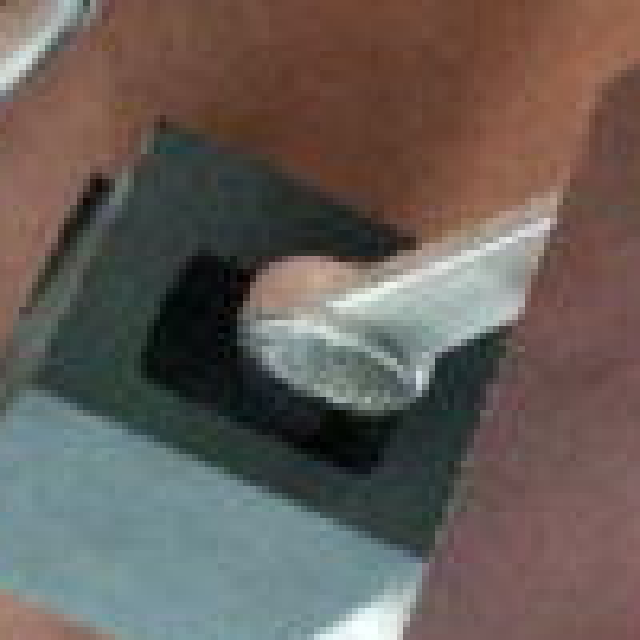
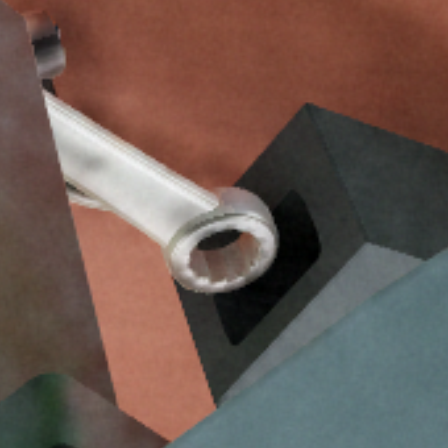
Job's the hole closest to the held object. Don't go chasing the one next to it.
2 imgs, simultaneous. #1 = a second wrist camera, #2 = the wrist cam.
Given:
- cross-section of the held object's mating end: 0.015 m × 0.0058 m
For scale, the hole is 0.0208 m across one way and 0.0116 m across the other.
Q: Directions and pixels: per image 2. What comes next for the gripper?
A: Tilt the held object's tail end 11° toward the bottom of the picture and 7° to the far side, pivoting on its leading end. Then push it straight in.
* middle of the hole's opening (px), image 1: (281, 363)
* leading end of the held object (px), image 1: (289, 357)
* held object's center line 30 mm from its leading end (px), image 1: (505, 266)
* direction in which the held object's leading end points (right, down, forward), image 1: [-0.66, 0.31, 0.68]
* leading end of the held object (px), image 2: (256, 263)
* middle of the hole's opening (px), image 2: (264, 267)
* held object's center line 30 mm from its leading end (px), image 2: (101, 166)
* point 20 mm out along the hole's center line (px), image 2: (142, 230)
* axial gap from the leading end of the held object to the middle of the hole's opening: 1 mm
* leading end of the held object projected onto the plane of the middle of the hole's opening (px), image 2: (264, 266)
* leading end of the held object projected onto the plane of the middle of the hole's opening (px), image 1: (284, 362)

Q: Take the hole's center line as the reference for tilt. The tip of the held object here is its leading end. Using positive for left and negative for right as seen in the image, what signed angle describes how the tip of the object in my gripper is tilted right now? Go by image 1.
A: 13°

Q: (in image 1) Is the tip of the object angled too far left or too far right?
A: Too far left
